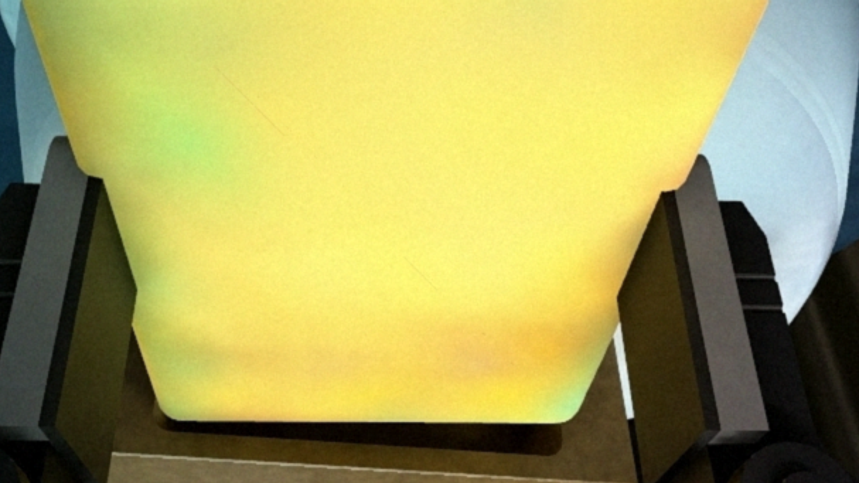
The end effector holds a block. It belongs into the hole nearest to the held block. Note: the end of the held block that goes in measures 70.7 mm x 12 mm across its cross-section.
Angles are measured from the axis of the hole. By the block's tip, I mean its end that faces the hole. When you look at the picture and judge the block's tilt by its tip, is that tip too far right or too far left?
The tip is too far right.
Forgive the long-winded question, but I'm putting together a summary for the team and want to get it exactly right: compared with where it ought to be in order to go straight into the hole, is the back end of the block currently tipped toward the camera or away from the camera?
Toward
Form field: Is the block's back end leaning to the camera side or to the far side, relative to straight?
The back end leans 2° to the camera side.
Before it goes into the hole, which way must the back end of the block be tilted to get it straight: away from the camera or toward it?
The back end must be tilted 2° away from the camera.
